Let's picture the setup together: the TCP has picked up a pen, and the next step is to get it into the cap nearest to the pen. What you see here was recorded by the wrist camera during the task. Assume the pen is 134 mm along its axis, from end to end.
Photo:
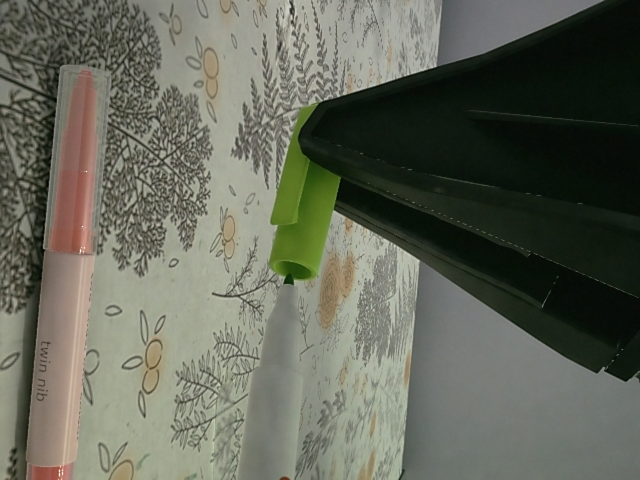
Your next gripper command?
Swing the pen's back end 6.2° to the left and 10.2° away from the viewer, pivoting on its leading end. Shift the pen 0.001 m away from the viewer. Then slide it straight in.
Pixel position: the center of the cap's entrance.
(292, 269)
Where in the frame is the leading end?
(289, 273)
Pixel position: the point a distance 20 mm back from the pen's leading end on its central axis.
(279, 359)
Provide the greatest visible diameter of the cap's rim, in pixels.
38 px
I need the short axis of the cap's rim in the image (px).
14 px
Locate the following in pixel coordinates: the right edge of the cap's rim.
(311, 274)
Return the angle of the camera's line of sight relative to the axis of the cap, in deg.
68.1°
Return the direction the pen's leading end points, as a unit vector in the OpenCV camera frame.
[0.08, -0.82, 0.57]
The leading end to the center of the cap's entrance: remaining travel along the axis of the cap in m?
0.002 m
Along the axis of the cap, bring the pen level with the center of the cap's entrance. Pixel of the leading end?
(291, 266)
